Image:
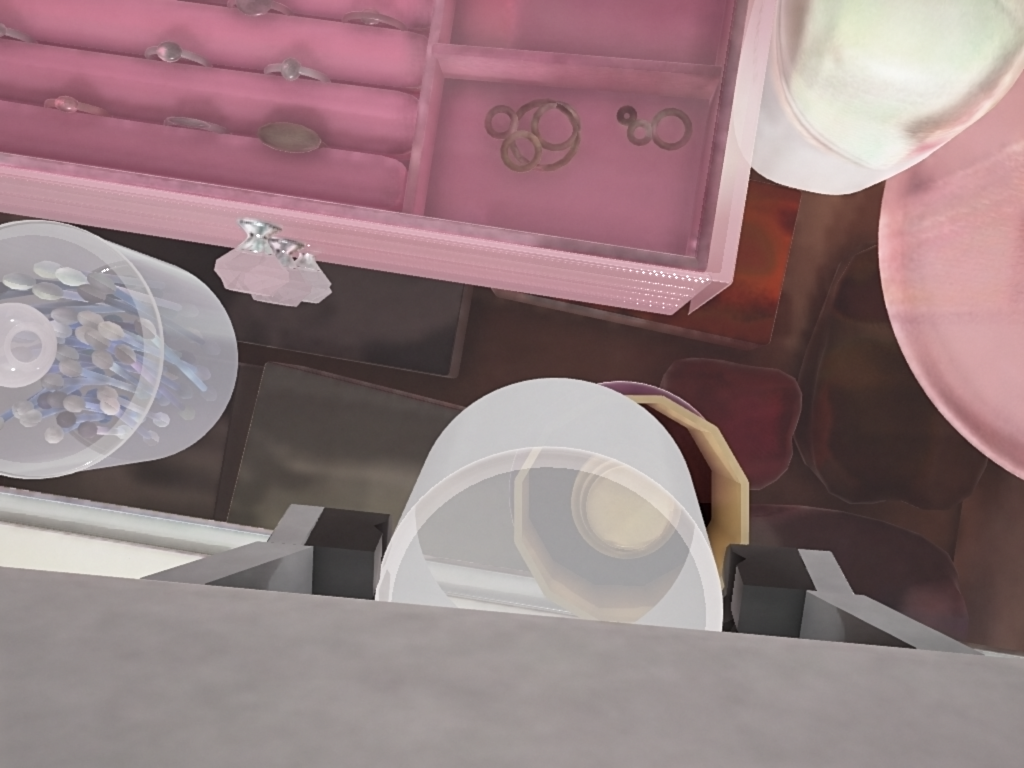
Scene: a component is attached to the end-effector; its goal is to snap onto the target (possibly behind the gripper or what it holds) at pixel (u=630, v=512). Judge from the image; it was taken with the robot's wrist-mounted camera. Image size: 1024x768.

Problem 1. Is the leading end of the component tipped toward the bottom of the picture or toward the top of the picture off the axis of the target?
up
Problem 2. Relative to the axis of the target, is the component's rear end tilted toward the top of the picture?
no
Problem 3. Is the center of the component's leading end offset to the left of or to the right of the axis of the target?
left
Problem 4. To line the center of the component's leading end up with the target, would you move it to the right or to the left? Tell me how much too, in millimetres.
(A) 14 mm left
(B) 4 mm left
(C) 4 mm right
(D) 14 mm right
D
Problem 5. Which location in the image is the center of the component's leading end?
(554, 514)
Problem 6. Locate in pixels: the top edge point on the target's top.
(630, 391)
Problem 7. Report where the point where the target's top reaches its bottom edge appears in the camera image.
(630, 633)
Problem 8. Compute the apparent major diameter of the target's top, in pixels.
242 px
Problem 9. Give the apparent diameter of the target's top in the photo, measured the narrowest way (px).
235 px
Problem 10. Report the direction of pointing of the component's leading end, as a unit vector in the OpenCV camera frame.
[0.04, -0.21, 0.98]
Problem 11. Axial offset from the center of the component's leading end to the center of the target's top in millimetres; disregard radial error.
Unclear when looking along the axis: about 0 to 18 mm. A side view would help.
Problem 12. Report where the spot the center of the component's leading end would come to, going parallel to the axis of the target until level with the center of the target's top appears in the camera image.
(555, 511)
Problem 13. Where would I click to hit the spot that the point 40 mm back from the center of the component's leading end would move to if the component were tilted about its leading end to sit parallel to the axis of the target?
(552, 540)
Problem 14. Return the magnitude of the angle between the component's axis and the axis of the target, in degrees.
13°
